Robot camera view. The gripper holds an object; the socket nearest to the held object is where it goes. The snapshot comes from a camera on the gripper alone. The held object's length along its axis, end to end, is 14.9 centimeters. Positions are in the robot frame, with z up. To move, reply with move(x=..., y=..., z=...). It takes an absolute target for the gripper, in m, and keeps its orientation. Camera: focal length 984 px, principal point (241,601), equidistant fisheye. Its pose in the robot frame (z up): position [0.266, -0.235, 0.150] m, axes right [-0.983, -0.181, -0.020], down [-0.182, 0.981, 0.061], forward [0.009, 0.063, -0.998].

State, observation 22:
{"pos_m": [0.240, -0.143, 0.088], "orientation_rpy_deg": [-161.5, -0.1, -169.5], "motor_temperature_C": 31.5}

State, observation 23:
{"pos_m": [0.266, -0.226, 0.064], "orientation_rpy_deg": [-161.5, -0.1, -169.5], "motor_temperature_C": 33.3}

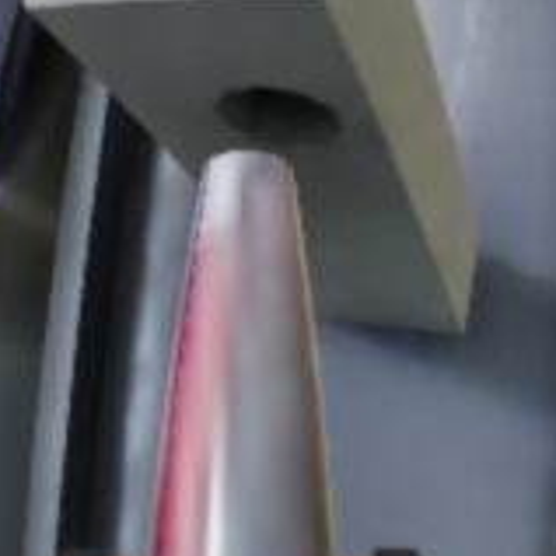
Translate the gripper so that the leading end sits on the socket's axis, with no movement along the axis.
move(x=0.264, y=-0.226, z=0.061)
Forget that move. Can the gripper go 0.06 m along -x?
move(x=0.206, y=-0.226, z=0.064)
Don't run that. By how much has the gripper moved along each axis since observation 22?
[0.026, -0.083, -0.024]
